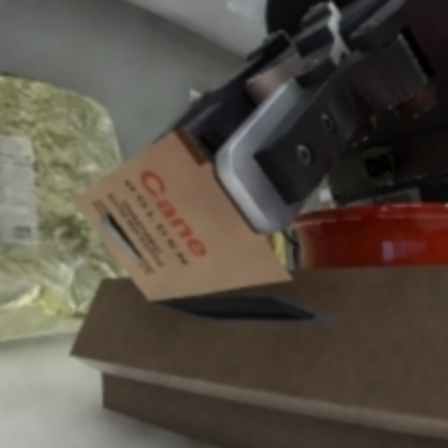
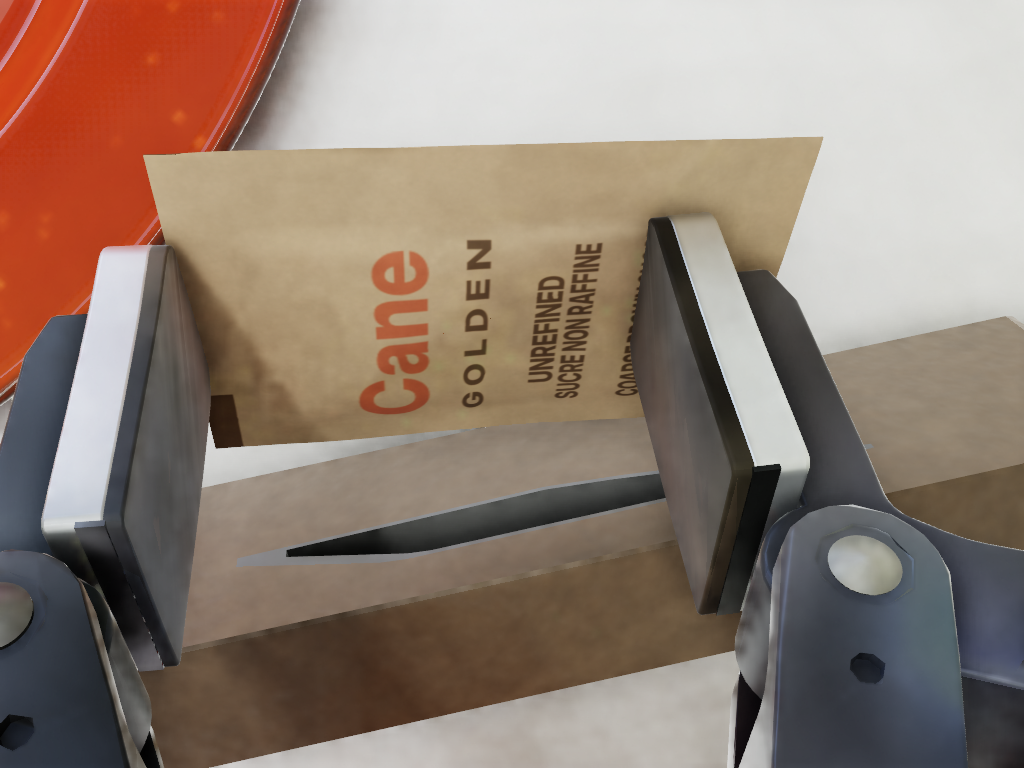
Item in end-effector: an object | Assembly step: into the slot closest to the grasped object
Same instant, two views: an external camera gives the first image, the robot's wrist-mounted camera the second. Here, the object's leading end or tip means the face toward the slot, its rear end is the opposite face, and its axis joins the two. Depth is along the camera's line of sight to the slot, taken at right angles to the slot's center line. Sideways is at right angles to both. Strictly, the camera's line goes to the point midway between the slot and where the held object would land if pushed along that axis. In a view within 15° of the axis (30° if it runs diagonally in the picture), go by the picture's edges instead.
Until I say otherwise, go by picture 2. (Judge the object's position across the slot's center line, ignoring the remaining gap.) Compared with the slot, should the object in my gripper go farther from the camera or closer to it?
It should go closer to the camera.

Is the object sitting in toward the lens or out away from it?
out

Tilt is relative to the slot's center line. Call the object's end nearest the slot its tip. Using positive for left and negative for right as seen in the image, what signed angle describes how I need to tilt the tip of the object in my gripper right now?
-10°

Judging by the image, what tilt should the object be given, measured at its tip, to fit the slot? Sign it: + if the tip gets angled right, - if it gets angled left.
10°

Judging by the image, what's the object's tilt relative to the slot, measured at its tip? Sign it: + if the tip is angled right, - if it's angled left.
-10°

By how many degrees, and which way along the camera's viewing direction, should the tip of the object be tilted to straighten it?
22° toward the camera

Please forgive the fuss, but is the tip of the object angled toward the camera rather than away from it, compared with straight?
No

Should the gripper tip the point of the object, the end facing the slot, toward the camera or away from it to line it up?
Toward the camera

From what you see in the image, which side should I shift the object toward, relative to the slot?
The right

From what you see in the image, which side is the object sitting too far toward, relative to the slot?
The left
